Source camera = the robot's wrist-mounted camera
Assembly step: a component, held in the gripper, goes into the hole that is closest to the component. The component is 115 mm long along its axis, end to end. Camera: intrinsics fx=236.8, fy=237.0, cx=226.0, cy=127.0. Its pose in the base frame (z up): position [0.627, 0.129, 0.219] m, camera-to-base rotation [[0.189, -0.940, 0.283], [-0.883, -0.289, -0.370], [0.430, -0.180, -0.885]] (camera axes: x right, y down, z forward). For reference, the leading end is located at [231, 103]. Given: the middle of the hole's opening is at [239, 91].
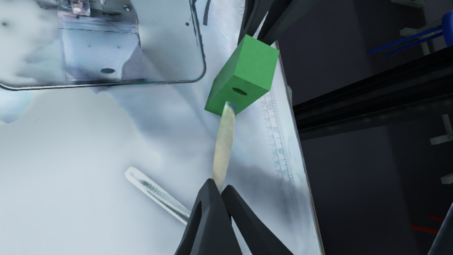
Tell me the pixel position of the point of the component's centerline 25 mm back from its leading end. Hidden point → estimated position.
[226, 131]

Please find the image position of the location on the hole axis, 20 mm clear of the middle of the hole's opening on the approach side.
[233, 114]

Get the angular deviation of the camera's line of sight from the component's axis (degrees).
54

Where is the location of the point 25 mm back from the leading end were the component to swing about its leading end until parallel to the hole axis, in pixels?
[222, 132]

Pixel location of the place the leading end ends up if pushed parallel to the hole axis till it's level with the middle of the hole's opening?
[234, 92]

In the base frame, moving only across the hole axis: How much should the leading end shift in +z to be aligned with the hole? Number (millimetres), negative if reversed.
5.5

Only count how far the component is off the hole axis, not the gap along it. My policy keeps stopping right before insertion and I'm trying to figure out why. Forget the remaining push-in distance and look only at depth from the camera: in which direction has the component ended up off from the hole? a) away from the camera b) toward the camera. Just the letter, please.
a

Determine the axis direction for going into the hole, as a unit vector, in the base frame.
[1.00, -0.08, 0.00]

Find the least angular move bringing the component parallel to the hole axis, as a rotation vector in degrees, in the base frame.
[-1, -13, 0]

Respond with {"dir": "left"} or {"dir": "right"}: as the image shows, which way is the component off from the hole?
{"dir": "left"}

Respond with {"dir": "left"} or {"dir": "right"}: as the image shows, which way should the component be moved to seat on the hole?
{"dir": "right"}

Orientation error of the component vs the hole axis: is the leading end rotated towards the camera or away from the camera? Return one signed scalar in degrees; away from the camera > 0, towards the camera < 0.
12

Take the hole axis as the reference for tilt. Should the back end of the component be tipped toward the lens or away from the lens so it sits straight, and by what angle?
Away from the lens, 12°

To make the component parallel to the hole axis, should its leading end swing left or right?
right

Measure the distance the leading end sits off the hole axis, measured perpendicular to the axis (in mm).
5.8
